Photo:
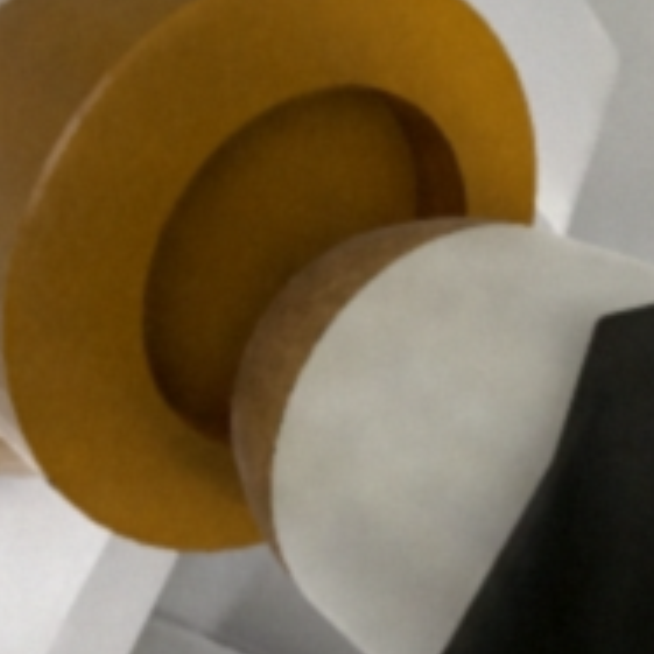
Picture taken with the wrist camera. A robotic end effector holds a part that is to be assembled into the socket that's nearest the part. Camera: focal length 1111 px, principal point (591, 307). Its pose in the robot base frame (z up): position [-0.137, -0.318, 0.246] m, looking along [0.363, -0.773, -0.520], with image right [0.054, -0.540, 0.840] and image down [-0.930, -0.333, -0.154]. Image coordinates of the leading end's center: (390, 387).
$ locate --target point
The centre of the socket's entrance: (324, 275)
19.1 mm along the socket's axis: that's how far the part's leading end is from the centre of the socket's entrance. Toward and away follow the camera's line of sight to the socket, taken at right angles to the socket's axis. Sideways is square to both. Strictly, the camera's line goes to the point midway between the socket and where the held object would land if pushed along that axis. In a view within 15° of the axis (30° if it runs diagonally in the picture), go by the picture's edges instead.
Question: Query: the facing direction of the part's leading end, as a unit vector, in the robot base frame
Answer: [0.47, -0.10, -0.88]
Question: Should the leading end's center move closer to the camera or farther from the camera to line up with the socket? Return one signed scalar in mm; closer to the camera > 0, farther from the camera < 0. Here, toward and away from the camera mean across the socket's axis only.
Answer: 16
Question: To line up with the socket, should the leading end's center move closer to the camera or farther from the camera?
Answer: Closer
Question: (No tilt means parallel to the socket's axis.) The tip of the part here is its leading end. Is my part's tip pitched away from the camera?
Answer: Yes.
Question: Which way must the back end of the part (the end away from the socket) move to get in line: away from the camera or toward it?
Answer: Away from the camera
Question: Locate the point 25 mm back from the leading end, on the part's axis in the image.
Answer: (455, 426)
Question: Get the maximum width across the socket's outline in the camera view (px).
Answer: 393
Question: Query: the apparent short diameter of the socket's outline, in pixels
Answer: 288
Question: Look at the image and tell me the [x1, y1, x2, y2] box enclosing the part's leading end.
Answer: [228, 223, 523, 544]
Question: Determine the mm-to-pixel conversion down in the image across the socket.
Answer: 4.6
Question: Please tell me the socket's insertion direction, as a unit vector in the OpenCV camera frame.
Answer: [-0.75, -0.38, 0.54]
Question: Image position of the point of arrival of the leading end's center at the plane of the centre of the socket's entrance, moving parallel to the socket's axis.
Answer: (336, 353)
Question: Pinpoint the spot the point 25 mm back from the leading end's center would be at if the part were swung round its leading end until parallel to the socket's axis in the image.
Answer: (469, 437)
